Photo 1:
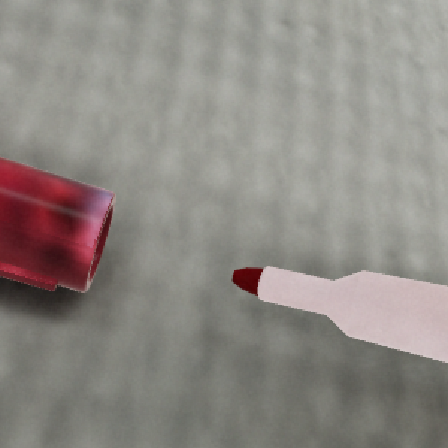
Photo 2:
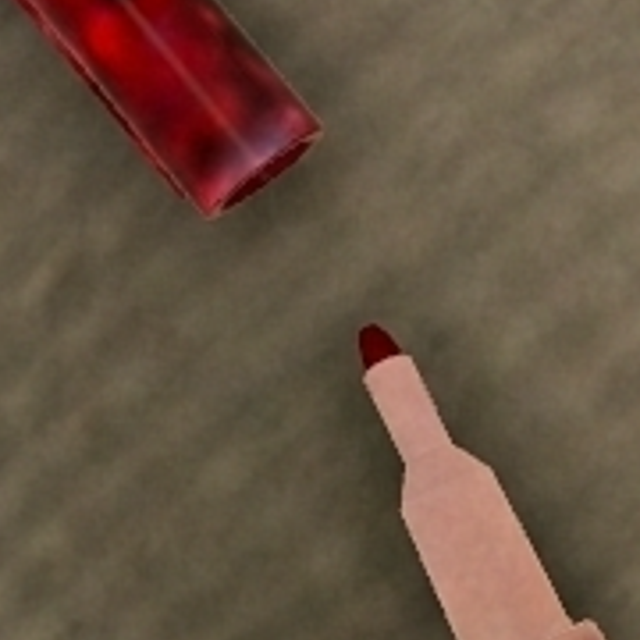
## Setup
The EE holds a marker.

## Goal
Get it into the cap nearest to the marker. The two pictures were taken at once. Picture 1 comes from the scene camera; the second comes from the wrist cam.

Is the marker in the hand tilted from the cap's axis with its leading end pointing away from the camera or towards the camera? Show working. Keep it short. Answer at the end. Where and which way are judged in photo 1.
If it were straight, the marker would be seen about 95° from end-on
It's seen about 74° from end-on
Its back end leans 95 - 74 = 21° towards the camera, so its leading end points away from the camera
=> Away
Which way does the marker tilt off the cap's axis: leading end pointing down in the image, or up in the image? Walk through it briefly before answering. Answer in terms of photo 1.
Leading end at (234, 276)
20 mm back along its center line: (363, 305)
If it were straight, that would be at (357, 314)
The difference has a component of 10.1 px up in the image
At about 6.56 px/mm, that's 10.1 / 6.56 = 1.5 mm
Its back end leans asin(1.5 / 20) = 4° that way, so its leading end points down in the image
=> Down
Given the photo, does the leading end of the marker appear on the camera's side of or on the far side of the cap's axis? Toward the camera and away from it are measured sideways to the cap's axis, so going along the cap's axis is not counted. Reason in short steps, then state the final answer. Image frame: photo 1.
Photo 1: leading end at (234, 276), cap at (101, 243)
Photo 2: leading end at (367, 328), cap at (266, 175)
Let g be the gap along the axis, d the offset away from photo 1's camera, and s the offset downward in photo 1
s ≈ -1.1 mm
In photo 1 it looks 19.4 mm out along the axis: 1.0 g + 0.08 d = 19.4
In photo 2 it looks -1.7 mm across the axis (right is positive): 0.7 d - 0.71 s = -1.7
Solving: g = 19.7 mm, d = -3.5 mm
=> Camera's side
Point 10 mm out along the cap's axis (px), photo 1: (168, 263)
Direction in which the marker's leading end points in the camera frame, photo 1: [-0.97, -0.22, 0.10]
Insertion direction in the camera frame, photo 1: [-0.92, -0.28, -0.26]
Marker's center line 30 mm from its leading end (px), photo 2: (493, 588)
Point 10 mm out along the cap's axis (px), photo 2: (324, 246)
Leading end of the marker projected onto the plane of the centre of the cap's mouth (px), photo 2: (250, 182)
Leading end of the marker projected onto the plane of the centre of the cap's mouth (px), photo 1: (101, 235)
